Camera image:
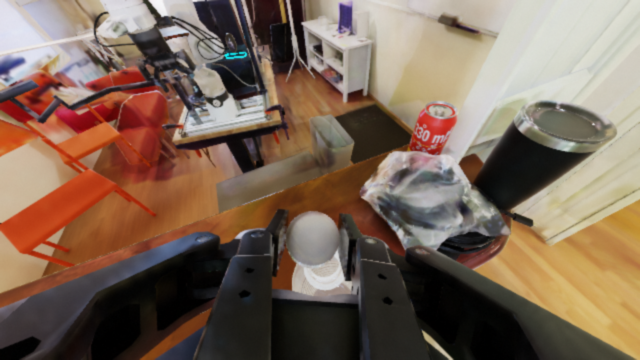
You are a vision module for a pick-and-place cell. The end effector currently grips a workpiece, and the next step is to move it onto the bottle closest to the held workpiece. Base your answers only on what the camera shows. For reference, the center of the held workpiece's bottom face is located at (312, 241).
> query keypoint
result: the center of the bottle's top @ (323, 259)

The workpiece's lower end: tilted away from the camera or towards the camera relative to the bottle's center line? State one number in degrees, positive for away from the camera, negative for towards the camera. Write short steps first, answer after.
If it were straight, the workpiece would be seen about 24° from end-on
It's seen about 10° from end-on
Its top leans 24 - 10 = 14° towards the camera, so its lower end points away from the camera
So: 14
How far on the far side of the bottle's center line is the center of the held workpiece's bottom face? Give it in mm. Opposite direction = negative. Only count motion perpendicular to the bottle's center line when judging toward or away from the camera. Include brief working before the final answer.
Lower end at (312, 241), bottle at (323, 259)
Gap along the axis ≈ 25.7 mm
Pushed straight on, it lands at (316, 256)
Its miss has a component of 4.9 px away from the camera
Scale that way ≈ 1.44 px/mm
Offset = 4.9 / 1.44 = 3.4 mm
So: 3.4
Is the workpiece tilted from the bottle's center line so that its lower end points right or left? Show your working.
Lower end at (312, 241)
10 mm back along its center line: (312, 238)
If it were straight, that would be at (310, 234)
The difference has a component of 1.3 px right
At about 1.78 px/mm, that's 1.3 / 1.78 = 0.7 mm
Its top leans asin(0.7 / 10) = 4° that way, so its lower end points left
So: left
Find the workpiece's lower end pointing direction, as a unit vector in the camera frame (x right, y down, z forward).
[-0.05, 0.45, 0.89]
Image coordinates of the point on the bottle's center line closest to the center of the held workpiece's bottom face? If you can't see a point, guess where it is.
(320, 244)
